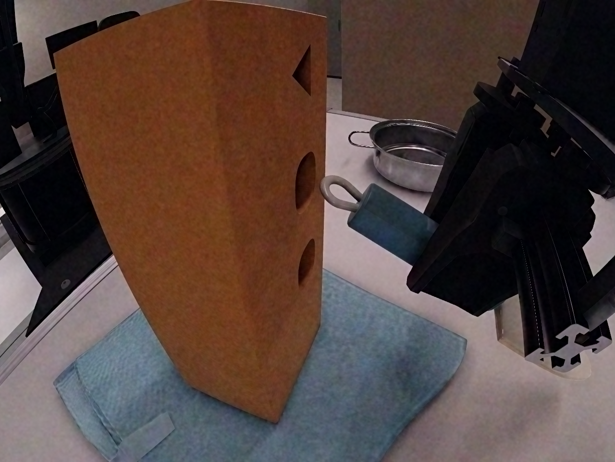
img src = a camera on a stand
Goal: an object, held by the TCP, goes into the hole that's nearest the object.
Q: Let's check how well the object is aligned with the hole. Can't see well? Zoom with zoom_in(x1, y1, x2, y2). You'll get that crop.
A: zoom_in(250, 100, 460, 310)
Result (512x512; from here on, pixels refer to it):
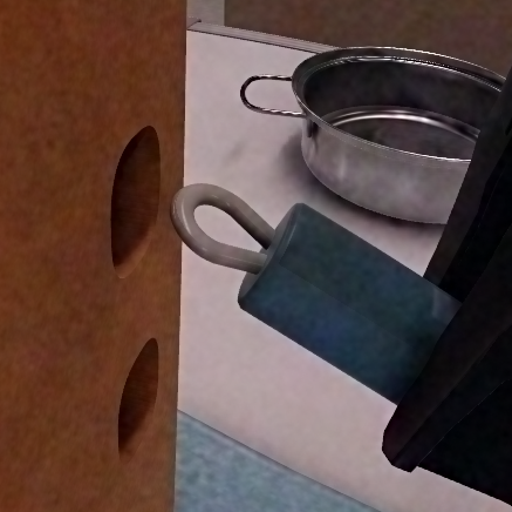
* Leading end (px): (173, 196)
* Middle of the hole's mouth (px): (137, 201)
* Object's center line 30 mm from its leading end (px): (382, 326)
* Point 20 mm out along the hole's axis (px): (316, 231)
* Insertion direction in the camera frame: [-0.94, -0.19, 0.28]
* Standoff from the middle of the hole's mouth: 2.2 mm
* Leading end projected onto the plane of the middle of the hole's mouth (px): (155, 193)
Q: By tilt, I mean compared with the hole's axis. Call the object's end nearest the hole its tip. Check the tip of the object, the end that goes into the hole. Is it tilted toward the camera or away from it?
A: Toward the camera
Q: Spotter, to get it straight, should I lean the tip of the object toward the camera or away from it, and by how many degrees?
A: Away from the camera, 15°
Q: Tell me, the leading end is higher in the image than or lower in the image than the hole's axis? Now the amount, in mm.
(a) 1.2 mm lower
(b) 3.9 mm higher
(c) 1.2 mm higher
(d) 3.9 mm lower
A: c
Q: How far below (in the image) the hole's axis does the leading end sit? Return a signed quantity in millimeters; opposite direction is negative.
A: -1.2
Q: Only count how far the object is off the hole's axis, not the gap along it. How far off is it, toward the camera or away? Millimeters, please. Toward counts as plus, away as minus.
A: -6.4 mm
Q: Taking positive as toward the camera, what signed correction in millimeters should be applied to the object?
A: +6.4 mm
